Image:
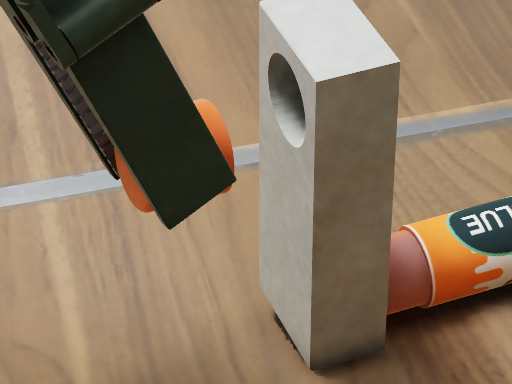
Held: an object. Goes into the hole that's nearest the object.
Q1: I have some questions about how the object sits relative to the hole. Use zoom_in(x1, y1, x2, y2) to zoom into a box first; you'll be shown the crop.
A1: zoom_in(140, 10, 410, 280)
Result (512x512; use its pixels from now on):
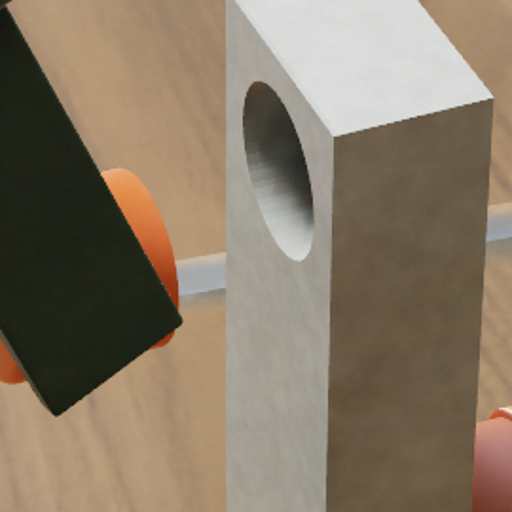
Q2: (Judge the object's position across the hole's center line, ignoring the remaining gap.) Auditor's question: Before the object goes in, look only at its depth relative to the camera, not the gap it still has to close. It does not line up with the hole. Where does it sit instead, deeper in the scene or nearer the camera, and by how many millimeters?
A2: Nearer the camera, 5.6 mm
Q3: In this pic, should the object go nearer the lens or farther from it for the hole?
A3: Farther
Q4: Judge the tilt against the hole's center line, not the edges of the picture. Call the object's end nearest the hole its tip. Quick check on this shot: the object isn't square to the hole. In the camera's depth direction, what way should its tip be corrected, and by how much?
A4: Toward the camera, 5°
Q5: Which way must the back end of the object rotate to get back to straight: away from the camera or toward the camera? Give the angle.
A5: Away from the camera, 5°
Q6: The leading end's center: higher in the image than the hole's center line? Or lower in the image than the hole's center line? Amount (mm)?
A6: 7.7 mm lower
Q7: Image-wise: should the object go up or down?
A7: Up
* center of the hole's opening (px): [277, 170]
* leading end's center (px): [139, 257]
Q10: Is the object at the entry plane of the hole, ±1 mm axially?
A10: no
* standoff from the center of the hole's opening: 26.1 mm
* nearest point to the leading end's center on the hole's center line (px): [117, 210]
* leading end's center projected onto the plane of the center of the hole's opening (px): [301, 217]
